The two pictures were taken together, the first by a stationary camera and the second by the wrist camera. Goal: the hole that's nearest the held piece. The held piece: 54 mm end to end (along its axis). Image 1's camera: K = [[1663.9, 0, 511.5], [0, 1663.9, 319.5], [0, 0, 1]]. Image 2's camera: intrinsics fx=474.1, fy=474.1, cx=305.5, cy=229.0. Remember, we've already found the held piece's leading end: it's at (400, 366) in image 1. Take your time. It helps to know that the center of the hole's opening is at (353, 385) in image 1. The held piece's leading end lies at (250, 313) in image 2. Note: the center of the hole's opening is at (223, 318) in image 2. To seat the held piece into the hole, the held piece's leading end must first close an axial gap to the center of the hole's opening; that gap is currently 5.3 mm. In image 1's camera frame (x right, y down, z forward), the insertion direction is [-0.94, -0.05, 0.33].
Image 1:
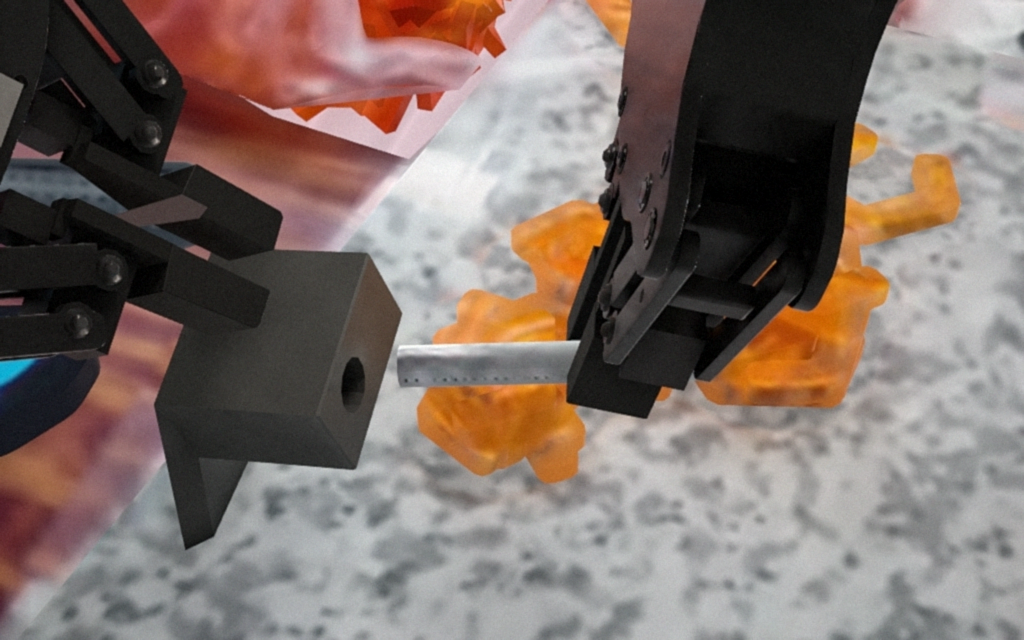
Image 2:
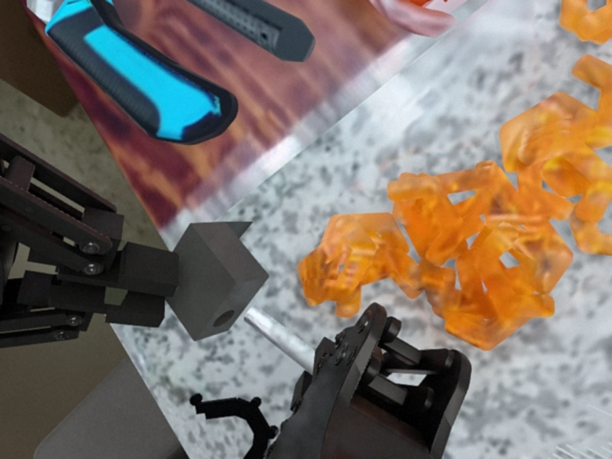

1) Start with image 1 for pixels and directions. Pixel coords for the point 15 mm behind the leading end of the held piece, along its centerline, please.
(481, 364)

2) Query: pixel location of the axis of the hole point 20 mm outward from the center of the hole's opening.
(456, 391)

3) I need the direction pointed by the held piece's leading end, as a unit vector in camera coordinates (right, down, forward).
[-0.99, 0.03, 0.12]

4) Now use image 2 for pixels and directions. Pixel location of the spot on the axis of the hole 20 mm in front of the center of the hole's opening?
(252, 357)

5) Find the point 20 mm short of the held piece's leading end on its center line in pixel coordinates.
(288, 343)

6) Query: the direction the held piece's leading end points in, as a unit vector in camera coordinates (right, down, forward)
[-0.78, -0.53, 0.32]

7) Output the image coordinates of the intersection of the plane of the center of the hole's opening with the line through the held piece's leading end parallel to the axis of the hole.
(242, 303)

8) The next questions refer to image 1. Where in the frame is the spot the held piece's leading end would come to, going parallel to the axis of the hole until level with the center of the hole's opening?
(374, 365)

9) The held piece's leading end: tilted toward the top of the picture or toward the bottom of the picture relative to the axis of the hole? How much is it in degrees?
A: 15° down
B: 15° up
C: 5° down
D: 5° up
C

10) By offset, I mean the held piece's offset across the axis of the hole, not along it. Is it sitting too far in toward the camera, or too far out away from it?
Too far out away from it

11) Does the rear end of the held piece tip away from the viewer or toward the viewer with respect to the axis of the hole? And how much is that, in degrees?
12° away

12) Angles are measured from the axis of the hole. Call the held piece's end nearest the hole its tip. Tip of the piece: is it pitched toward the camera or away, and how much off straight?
Toward, 12°
